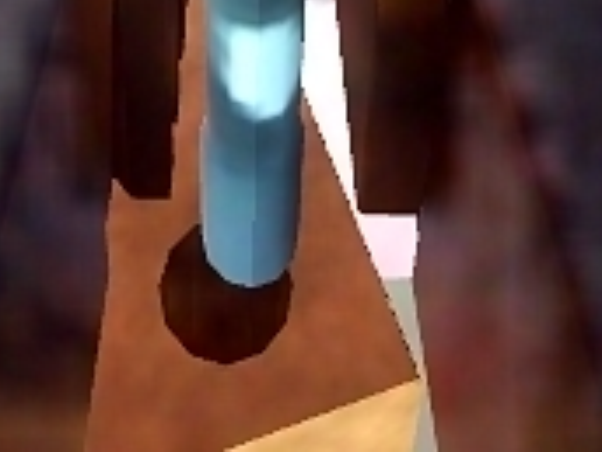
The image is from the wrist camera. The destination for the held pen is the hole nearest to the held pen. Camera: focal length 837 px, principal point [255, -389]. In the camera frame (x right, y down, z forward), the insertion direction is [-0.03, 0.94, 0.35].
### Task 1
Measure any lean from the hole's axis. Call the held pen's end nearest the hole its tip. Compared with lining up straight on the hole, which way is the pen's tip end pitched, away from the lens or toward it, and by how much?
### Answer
Away from the lens, 3°
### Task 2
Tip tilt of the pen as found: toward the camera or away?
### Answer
As found, the tip is tilted 3° away from the camera.
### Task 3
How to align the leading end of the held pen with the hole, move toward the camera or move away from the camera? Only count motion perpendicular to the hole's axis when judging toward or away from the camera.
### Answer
away
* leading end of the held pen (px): [250, 240]
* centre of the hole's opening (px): [226, 285]
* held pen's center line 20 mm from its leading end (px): [252, 123]
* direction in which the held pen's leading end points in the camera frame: [-0.02, 0.92, 0.40]
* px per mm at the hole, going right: 8.1
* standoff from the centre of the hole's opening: 12.1 mm
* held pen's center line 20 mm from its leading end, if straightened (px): [256, 114]
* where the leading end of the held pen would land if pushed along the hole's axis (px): [247, 307]
